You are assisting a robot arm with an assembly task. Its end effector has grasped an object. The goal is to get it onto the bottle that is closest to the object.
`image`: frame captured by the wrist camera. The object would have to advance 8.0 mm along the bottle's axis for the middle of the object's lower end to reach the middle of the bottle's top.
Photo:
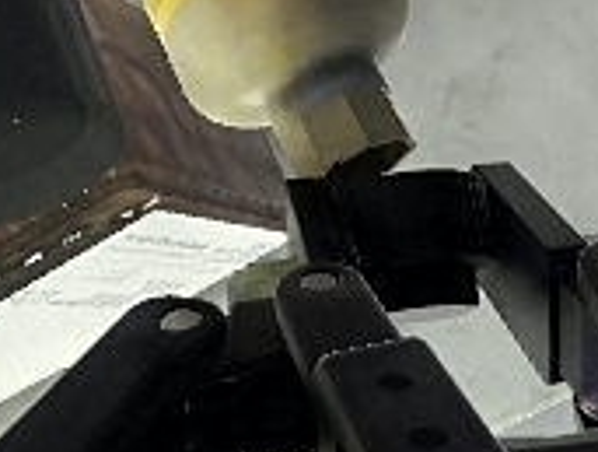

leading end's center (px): (401, 193)
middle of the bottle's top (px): (361, 168)
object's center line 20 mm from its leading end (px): (421, 311)
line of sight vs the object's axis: 75°
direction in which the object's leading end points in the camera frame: [-0.10, -0.93, 0.36]
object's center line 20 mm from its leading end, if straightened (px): (458, 300)
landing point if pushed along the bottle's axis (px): (380, 153)

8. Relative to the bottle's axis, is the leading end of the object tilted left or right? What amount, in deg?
right, 18°

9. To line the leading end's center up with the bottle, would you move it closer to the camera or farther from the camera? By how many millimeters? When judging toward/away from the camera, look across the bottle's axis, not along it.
farther, 3.1 mm

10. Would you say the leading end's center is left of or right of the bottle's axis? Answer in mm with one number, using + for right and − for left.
4.1

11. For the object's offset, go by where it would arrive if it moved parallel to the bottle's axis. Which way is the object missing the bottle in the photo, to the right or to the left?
It's missing it to the right.
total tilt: 18°
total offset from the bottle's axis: 5.1 mm
